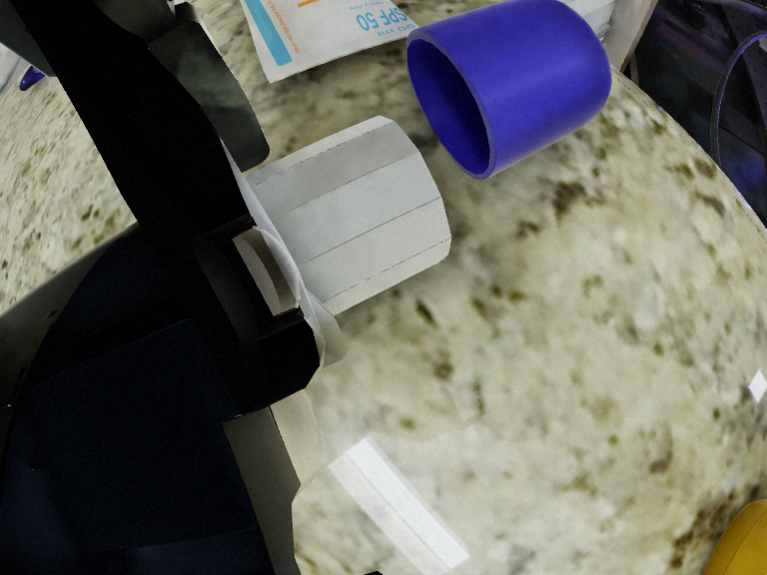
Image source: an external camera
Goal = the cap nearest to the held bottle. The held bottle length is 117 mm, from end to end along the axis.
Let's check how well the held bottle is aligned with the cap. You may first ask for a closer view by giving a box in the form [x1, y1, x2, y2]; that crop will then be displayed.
[170, 0, 620, 450]
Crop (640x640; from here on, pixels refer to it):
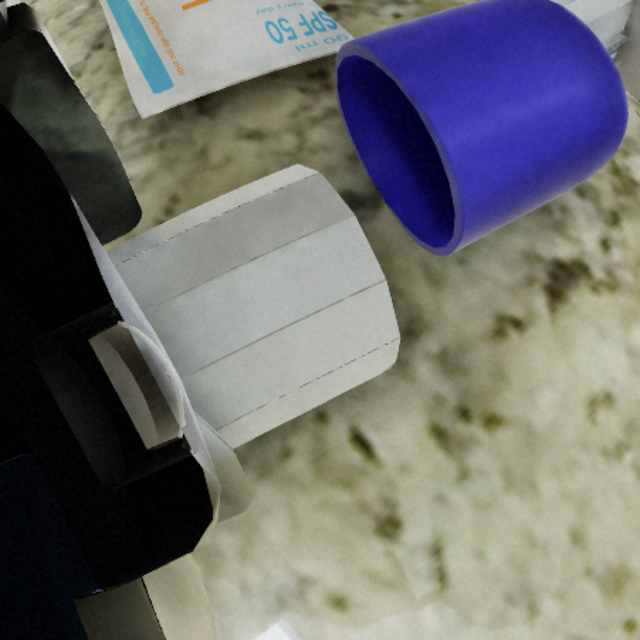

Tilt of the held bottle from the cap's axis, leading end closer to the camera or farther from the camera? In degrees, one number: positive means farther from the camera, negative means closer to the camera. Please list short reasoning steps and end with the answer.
If it were straight, the held bottle would be seen about 81° from end-on
It's seen about 74° from end-on
Its rear end leans 81 - 74 = 7° closer to the camera, so its leading end points farther from the camera
Final answer: +7

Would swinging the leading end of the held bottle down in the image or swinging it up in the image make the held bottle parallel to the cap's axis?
up

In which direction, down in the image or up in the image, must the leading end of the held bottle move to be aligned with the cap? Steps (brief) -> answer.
Leading end at (340,267), cap at (392,153)
Gap along the axis ≈ 16.7 mm
Pushed straight in, it lands at (437,218)
Its miss has a component of 78.7 px down in the image
Scale that way ≈ 6.46 px/mm
Offset = 78.7 / 6.46 = 12.2 mm
Final answer: up

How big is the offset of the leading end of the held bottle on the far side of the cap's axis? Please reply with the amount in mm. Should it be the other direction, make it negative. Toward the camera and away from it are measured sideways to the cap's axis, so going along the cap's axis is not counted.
-4.7

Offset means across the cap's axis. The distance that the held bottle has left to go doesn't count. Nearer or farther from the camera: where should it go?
farther
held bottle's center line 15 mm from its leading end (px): (247,312)
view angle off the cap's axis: 71 degrees
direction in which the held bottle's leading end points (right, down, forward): [0.89, -0.46, 0.09]
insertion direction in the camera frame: [0.88, -0.48, -0.04]
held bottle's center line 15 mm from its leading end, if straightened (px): (249,317)
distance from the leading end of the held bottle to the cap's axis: 13.0 mm
